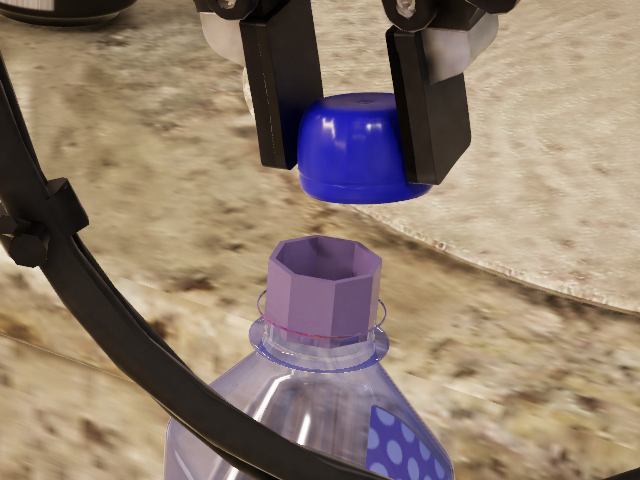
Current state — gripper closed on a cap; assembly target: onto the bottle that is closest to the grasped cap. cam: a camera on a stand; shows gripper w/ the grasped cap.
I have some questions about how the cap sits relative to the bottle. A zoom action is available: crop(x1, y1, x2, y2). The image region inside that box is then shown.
crop(190, 30, 500, 340)
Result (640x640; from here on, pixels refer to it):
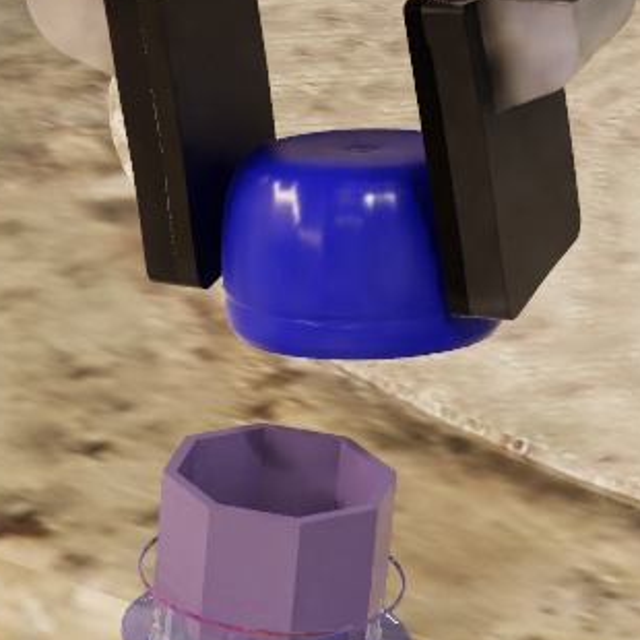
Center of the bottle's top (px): (280, 471)
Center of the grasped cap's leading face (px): (366, 328)
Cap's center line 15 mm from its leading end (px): (363, 197)
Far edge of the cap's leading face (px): (371, 296)
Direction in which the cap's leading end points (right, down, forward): [0.03, 0.97, 0.26]
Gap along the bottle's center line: 1.59 cm
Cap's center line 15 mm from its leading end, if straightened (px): (378, 203)
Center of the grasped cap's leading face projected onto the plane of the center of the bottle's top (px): (354, 457)
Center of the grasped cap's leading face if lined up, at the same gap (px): (292, 341)
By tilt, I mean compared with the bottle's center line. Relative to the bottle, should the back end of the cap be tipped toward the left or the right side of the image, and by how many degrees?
Toward the right side, 7 degrees
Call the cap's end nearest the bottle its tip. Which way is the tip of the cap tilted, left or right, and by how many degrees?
Right, 7 degrees
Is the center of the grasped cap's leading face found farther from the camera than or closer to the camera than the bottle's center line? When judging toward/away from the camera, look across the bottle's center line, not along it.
Farther
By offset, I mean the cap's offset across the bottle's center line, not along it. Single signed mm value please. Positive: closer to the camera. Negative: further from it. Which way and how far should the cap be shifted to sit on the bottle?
5.8
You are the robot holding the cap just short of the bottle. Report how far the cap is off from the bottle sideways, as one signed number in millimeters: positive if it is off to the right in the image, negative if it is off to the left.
+8.1 mm
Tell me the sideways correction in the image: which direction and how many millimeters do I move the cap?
Left, 8.1 mm
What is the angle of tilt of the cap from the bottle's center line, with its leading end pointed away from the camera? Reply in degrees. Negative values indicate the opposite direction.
-9
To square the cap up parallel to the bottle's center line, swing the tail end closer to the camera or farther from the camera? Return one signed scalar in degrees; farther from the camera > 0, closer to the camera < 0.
-9
